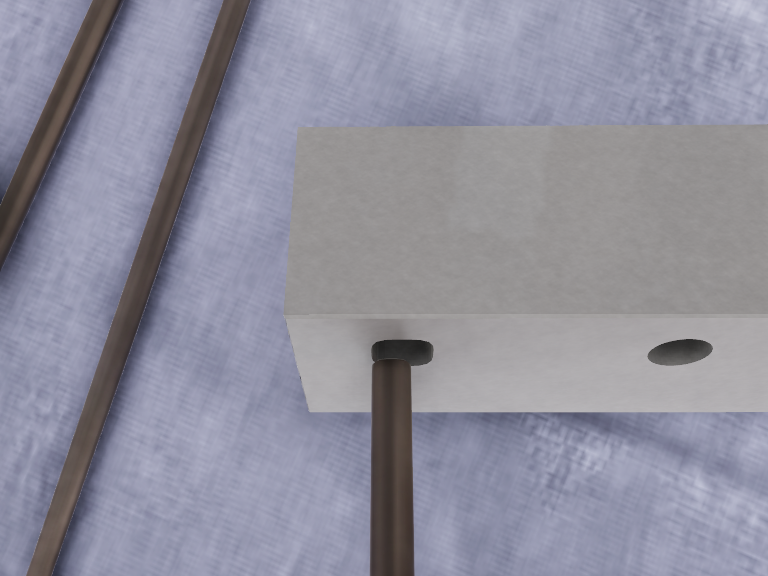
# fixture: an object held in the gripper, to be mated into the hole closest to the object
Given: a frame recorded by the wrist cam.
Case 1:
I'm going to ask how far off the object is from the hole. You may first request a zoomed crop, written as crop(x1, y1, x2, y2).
crop(290, 290, 550, 550)
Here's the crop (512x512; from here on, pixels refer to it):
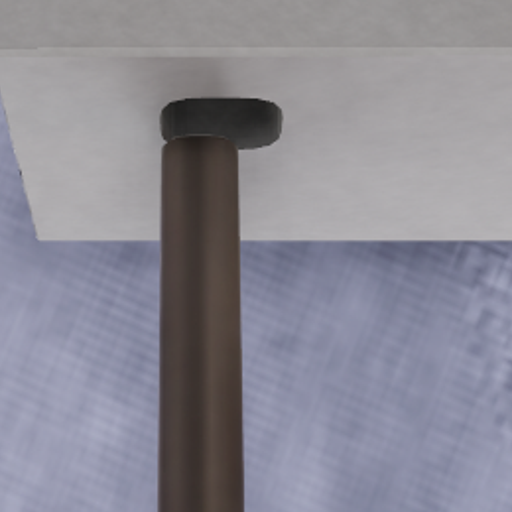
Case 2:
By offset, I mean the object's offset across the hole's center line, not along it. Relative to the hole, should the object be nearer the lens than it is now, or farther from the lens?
Nearer
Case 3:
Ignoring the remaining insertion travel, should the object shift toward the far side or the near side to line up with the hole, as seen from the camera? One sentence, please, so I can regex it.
It should shift toward the near side.
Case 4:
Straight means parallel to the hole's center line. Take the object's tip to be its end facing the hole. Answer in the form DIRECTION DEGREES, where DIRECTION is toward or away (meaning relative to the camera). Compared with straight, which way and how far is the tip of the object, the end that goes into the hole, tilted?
away 4
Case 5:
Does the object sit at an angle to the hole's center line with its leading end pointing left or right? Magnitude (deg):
0 degrees
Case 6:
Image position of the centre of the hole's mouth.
(221, 124)
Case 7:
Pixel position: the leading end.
(199, 149)
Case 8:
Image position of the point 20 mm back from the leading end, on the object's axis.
(200, 387)
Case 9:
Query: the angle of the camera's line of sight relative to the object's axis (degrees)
62 degrees
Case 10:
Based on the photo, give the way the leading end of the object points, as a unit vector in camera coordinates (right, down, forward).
[0.00, -0.83, 0.55]
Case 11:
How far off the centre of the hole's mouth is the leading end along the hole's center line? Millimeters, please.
1.3 mm
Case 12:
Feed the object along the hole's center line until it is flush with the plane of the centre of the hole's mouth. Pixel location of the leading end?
(199, 134)
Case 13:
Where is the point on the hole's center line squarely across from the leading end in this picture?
(221, 139)
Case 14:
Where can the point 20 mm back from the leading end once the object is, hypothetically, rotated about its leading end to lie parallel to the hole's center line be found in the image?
(199, 392)
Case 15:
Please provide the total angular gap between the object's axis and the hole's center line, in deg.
4 degrees
